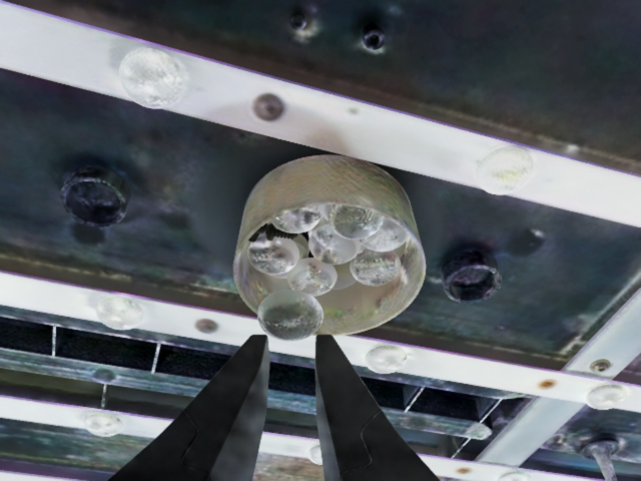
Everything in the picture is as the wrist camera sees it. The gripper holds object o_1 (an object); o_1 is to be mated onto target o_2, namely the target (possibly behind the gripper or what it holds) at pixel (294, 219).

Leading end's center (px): (290, 313)
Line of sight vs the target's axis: 41°
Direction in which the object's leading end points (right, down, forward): [-0.01, -0.62, 0.79]
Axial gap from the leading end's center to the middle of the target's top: 34.6 mm
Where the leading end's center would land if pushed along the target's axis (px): (292, 218)

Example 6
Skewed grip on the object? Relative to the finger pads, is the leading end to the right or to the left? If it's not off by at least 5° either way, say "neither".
neither

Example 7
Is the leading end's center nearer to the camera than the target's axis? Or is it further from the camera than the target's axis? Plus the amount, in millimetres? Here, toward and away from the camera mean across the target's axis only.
Nearer, 0.1 mm

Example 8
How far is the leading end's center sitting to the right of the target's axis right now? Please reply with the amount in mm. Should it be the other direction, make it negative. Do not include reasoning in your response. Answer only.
-0.5

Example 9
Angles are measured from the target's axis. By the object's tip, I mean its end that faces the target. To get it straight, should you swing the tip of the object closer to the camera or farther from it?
closer

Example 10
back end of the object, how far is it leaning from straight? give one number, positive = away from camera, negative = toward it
-5°
